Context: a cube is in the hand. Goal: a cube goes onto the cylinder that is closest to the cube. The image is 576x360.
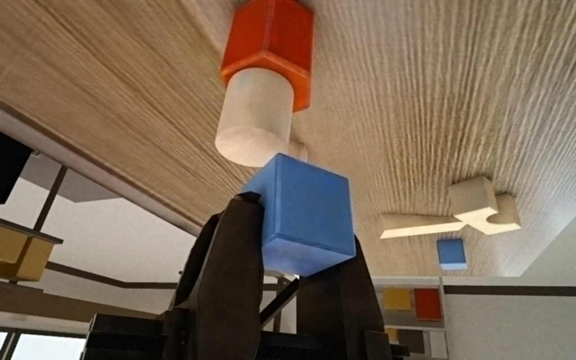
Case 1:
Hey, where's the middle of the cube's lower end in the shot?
(293, 183)
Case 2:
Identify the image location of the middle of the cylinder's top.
(251, 149)
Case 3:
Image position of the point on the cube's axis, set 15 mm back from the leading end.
(293, 220)
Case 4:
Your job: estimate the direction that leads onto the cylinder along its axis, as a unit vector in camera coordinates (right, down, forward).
[0.08, -0.88, 0.46]
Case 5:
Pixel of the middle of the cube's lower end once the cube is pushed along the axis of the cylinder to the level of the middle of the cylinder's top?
(296, 147)
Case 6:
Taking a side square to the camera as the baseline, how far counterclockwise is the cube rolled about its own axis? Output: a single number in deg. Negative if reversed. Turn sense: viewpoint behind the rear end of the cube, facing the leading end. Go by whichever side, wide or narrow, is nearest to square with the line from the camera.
-33
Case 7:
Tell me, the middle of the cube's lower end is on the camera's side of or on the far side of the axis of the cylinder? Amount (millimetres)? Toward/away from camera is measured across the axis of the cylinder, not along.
5 mm to the camera's side
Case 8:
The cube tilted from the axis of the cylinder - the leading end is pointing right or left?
left
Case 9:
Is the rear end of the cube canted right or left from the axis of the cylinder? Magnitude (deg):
4° right
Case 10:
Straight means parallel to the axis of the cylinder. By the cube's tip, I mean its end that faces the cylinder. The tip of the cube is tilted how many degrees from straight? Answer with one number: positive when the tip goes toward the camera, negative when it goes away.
-5°
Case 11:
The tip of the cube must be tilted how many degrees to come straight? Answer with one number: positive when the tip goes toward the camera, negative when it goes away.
+5°
